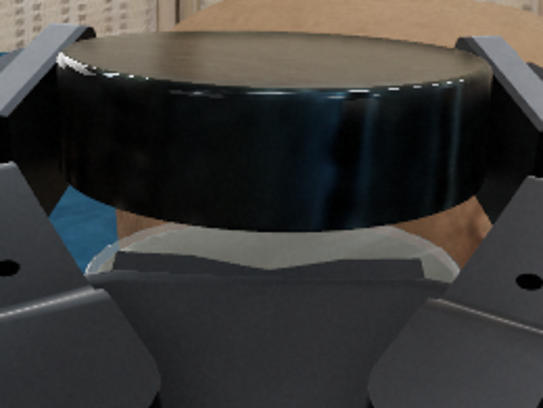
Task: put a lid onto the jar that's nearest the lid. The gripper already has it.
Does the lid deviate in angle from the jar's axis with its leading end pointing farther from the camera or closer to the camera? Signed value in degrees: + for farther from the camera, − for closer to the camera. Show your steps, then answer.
Leading end at (272,165)
10 mm back along its center line: (273,101)
If it were straight, that would be at (272,101)
The difference has a component of 0.2 px farther from the camera
At about 1.33 px/mm, that's 0.2 / 1.33 = 0.2 mm
Its back end leans asin(0.2 / 10) = 1° that way, so its leading end points closer to the camera
=> -1
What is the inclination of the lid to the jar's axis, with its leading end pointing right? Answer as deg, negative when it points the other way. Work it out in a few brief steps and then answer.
Leading end at (272,165)
10 mm back along its center line: (273,101)
If it were straight, that would be at (272,101)
The difference has a component of 1.4 px right
At about 6.63 px/mm, that's 1.4 / 6.63 = 0.2 mm
Its back end leans asin(0.2 / 10) = 1° that way, so its leading end points left
=> -1
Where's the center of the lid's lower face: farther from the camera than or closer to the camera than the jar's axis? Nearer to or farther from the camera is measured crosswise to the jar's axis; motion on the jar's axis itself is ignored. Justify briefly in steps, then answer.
Leading end at (272,165), jar at (273,269)
Gap along the axis ≈ 15.6 mm
Pushed straight on, it lands at (272,259)
Its miss has a component of 10.0 px farther from the camera
Scale that way ≈ 2.38 px/mm
Offset = 10.0 / 2.38 = 4.2 mm
=> Farther
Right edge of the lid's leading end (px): (480,166)
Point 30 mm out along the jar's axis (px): (273,77)
